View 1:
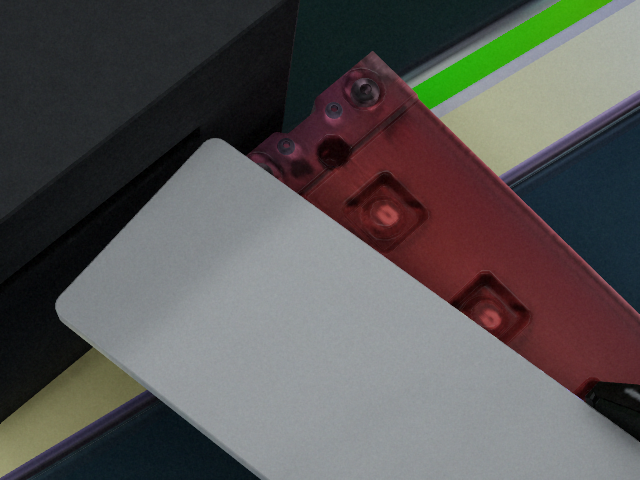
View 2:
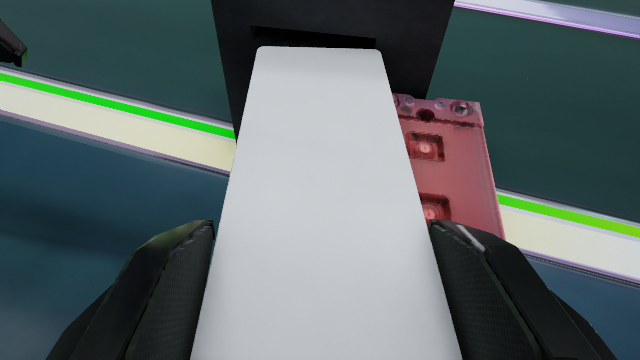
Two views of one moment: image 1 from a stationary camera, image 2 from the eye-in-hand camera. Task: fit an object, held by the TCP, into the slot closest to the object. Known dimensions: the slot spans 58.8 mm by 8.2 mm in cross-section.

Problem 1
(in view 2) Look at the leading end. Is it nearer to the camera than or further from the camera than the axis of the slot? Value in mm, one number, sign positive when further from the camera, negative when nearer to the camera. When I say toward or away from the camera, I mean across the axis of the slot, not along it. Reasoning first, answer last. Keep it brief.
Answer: View 2: leading end at [319, 52], slot at [312, 39]
View 1: leading end at [133, 221], slot at [102, 210]
Let g be the gap along the axis, d the offset away from view 2's camera, and s the offset to the right in view 2
s ≈ 4.4 mm
In view 2 it looks 4.4 mm out along the axis: 0.53 g + 0.85 d - 0.02 s = 4.4
In view 1 it looks 6.7 mm out along the axis: 0.95 g + 0.28 d + 0.12 s = 6.7
Solving: g = 6.1 mm, d = 1.5 mm
Answer: 1.5

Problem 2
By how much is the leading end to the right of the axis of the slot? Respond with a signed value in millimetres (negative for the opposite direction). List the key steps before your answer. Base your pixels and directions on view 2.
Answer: Leading end at [319, 52], slot at [312, 39]
Gap along the axis ≈ 6.0 mm
Pushed straight in, it lands at [320, 45]
Its miss has a component of 9.5 px to the right
Scale that way ≈ 2.14 px/mm
Offset = 9.5 / 2.14 = 4.4 mm
Answer: 4.4

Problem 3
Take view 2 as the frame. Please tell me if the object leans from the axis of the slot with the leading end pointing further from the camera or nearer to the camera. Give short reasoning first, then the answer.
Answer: If it were straight, the object would be seen about 33° from end-on
It's seen about 26° from end-on
Its rear end leans 33 - 26 = 7° nearer to the camera, so its leading end points further from the camera
Answer: further

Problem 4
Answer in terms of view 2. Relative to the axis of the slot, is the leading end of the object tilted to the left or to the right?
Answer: left

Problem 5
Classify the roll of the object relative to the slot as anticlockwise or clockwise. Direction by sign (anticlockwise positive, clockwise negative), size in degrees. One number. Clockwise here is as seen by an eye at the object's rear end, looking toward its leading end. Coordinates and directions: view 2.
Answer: 0

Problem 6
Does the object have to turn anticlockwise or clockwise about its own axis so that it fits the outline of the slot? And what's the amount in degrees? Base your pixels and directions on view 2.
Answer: 0°
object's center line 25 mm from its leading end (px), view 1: [217, 285]
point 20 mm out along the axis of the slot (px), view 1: [160, 273]
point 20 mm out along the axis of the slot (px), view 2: [305, 64]
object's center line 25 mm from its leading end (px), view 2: [319, 80]
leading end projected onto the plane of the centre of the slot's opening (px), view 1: [116, 203]

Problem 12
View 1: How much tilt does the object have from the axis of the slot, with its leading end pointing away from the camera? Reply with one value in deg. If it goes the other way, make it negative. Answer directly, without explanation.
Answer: 5

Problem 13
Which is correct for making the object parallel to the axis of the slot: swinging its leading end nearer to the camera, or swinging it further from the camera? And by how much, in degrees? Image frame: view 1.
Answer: nearer, 5°

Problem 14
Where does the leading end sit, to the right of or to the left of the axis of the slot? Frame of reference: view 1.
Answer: right

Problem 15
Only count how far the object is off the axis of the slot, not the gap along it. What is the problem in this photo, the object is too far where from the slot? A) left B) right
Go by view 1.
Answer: B
